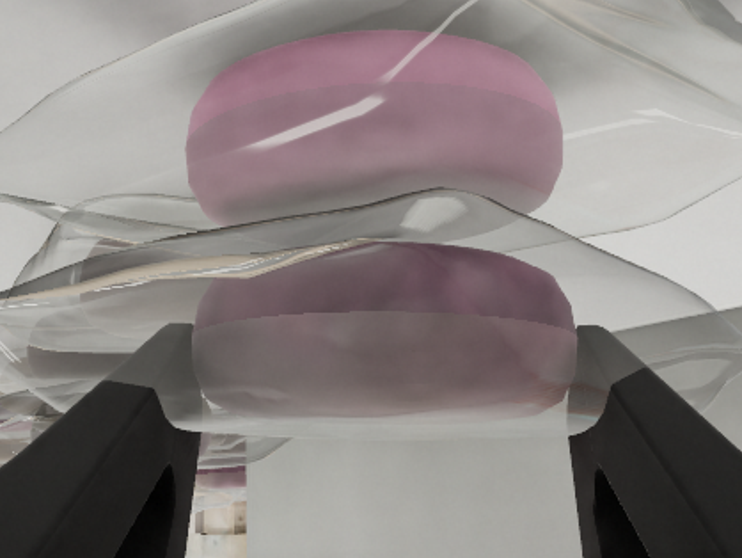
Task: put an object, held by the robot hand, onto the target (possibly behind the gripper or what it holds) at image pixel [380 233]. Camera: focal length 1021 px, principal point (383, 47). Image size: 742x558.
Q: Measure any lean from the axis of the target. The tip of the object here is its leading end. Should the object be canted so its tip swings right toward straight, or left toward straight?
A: Left
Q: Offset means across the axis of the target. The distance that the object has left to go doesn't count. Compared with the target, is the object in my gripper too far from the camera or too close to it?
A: It's too far from the camera.
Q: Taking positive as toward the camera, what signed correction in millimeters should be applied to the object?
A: +6.6 mm
